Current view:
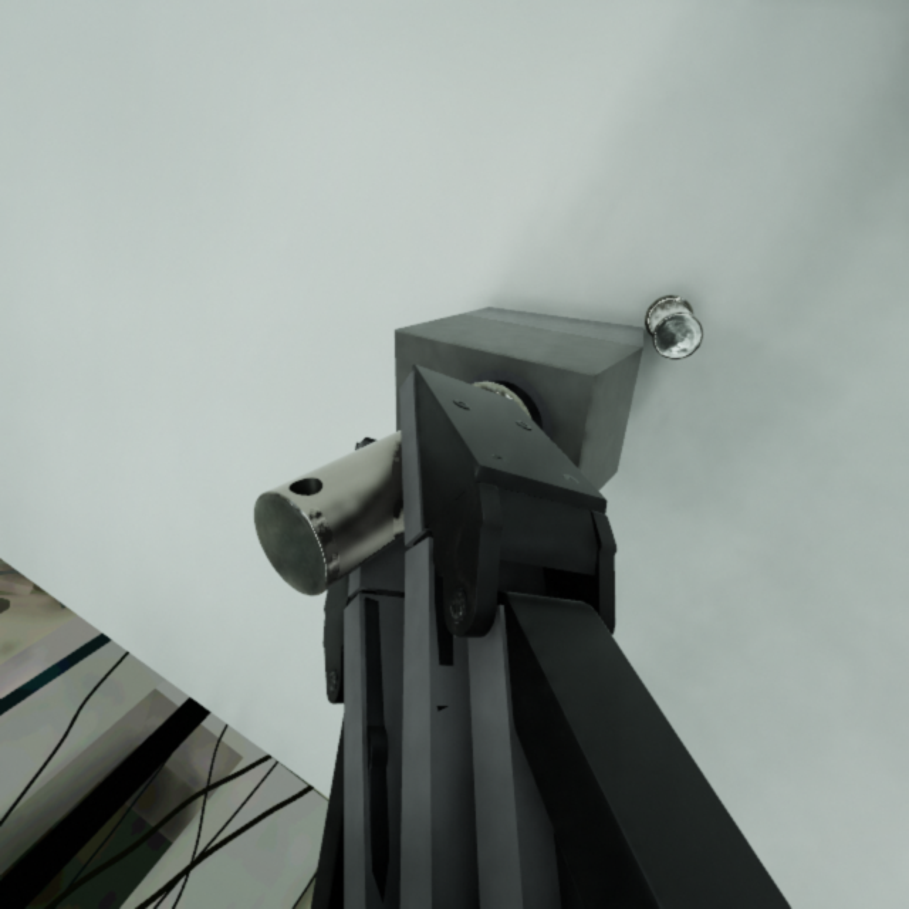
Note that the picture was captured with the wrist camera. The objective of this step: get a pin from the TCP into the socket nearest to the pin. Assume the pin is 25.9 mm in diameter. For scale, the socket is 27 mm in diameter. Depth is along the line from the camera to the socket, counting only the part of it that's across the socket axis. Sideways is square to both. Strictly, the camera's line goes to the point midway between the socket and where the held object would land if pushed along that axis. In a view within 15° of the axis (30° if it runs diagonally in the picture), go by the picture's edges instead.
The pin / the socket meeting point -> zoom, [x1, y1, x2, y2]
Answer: [150, 140, 710, 700]
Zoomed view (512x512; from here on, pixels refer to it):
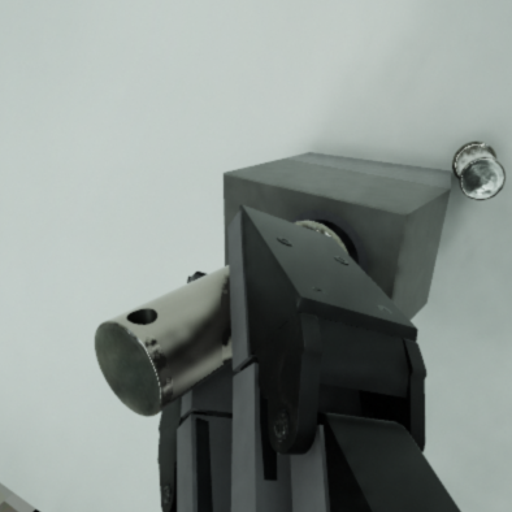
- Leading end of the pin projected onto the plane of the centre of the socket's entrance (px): (343, 246)
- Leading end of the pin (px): (313, 263)
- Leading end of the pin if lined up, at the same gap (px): (292, 276)
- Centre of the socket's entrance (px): (322, 259)
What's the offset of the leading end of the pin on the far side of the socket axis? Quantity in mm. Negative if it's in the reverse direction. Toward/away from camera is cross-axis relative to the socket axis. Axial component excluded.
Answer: -9.7
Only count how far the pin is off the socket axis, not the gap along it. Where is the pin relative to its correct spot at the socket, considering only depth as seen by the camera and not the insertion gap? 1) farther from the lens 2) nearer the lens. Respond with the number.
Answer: 2
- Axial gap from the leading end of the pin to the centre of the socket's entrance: 17.3 mm
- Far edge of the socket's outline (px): (295, 275)
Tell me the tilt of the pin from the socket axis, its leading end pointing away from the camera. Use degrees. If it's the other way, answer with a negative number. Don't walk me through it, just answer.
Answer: 0
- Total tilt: 0 deg
